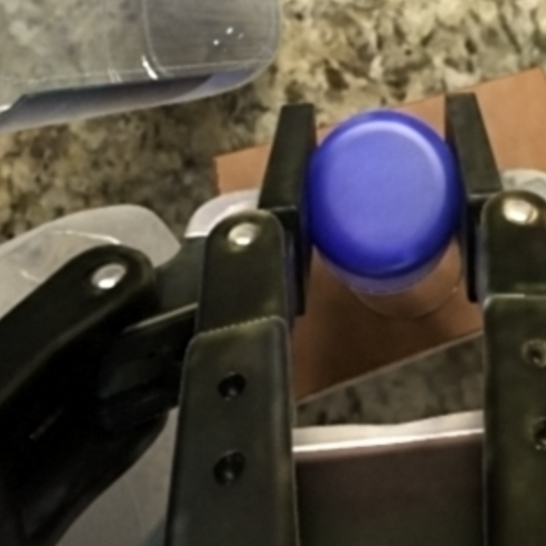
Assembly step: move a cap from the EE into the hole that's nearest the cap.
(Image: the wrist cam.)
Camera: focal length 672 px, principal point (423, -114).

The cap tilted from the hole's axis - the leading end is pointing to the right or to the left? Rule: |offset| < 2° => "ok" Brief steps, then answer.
Leading end at (383, 210)
20 mm back along its center line: (382, 187)
If it were straight, that would be at (387, 182)
The difference has a component of 5.4 px to the left
At about 5.21 px/mm, that's 5.4 / 5.21 = 1.0 mm
Its back end leans asin(1.0 / 20) = 3° that way, so its leading end points to the right
Final answer: right

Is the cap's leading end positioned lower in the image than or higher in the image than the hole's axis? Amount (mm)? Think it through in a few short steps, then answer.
Leading end at (383, 210), hole at (403, 241)
Gap along the axis ≈ 31.7 mm
Pushed straight in, it lands at (377, 244)
Its miss has a component of 3.4 px toward the bottom of the picture
Scale that way ≈ 4.4 px/mm
Offset = 3.4 / 4.4 = 0.8 mm
Final answer: lower, 0.8 mm

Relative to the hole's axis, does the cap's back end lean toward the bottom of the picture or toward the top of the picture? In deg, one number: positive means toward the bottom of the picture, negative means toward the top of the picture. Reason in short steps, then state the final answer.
Leading end at (383, 210)
20 mm back along its center line: (382, 187)
If it were straight, that would be at (387, 182)
The difference has a component of 5.6 px toward the bottom of the picture
At about 5.49 px/mm, that's 5.6 / 5.49 = 1.0 mm
Its back end leans asin(1.0 / 20) = 3° that way, so its leading end points toward the top of the picture
Final answer: 3
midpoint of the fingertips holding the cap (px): (380, 136)
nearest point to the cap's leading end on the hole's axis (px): (413, 207)
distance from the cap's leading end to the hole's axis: 6.6 mm
